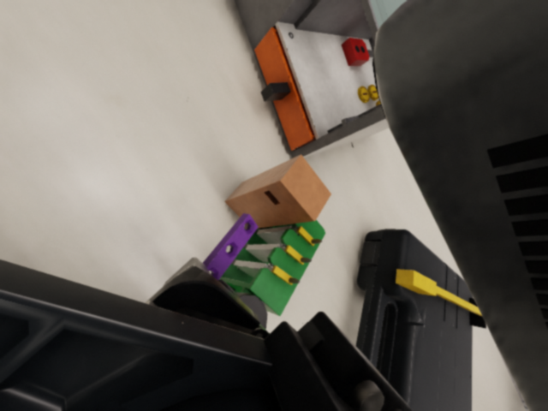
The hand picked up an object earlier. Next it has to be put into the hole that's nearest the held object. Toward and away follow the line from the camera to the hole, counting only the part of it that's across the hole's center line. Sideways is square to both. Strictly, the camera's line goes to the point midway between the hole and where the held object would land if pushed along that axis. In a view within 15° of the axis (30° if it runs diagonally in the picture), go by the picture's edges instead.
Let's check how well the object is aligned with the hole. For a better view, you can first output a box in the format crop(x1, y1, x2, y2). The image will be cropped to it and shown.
crop(200, 140, 330, 270)
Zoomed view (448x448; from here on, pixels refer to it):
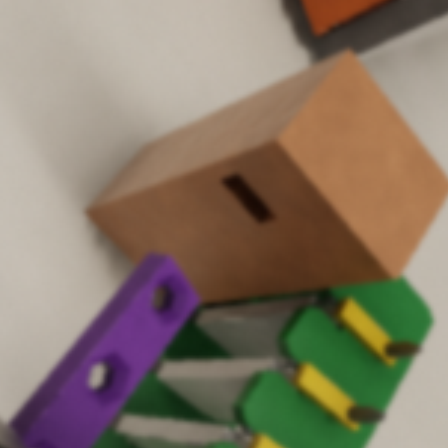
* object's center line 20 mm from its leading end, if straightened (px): (109, 360)
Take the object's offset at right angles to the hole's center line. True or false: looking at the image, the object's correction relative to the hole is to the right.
True
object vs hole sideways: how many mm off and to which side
2.0 mm, left
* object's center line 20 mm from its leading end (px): (109, 360)
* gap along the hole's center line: 25.0 mm
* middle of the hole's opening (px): (248, 199)
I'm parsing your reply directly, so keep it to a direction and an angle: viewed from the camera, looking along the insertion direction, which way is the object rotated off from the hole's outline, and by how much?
clockwise 17°
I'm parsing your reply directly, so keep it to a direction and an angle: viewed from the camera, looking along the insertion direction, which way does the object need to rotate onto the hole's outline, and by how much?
counterclockwise 17°
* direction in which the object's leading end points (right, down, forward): [0.51, -0.69, 0.51]
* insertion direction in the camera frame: [0.52, -0.69, 0.50]
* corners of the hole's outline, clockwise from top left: (219, 179), (238, 173), (277, 218), (258, 223)
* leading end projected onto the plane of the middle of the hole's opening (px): (247, 184)
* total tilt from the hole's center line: 1 degree
